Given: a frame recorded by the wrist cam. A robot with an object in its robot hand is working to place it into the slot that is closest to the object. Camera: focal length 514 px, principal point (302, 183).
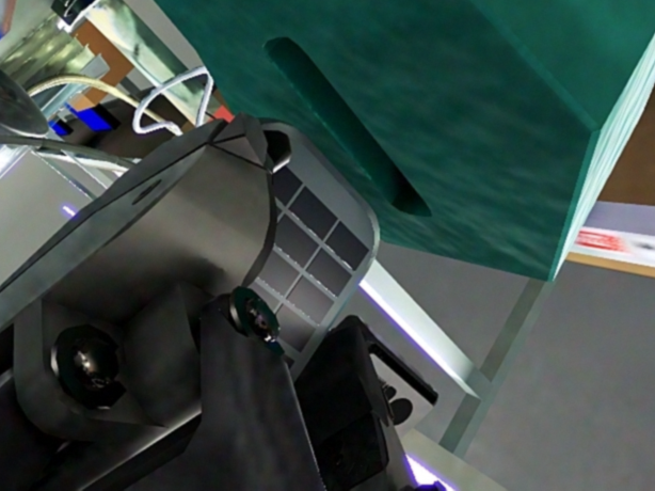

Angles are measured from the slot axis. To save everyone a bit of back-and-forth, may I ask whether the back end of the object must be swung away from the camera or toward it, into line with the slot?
Toward

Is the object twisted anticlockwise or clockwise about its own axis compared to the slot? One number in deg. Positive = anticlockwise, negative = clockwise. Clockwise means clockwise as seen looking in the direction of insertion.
-5

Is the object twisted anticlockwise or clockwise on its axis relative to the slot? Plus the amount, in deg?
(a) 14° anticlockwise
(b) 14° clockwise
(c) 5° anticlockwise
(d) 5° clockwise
d

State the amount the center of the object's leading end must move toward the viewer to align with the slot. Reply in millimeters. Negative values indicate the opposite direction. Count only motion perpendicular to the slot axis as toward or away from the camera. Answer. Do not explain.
18.8

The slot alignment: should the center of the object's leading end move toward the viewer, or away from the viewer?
toward
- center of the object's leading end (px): (329, 167)
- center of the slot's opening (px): (352, 136)
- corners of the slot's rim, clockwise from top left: (255, 45), (290, 32), (438, 218), (397, 212)
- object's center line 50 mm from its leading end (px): (205, 337)
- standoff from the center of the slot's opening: 1.6 mm
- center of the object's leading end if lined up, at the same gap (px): (348, 142)
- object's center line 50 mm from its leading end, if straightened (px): (201, 336)
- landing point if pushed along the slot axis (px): (333, 162)
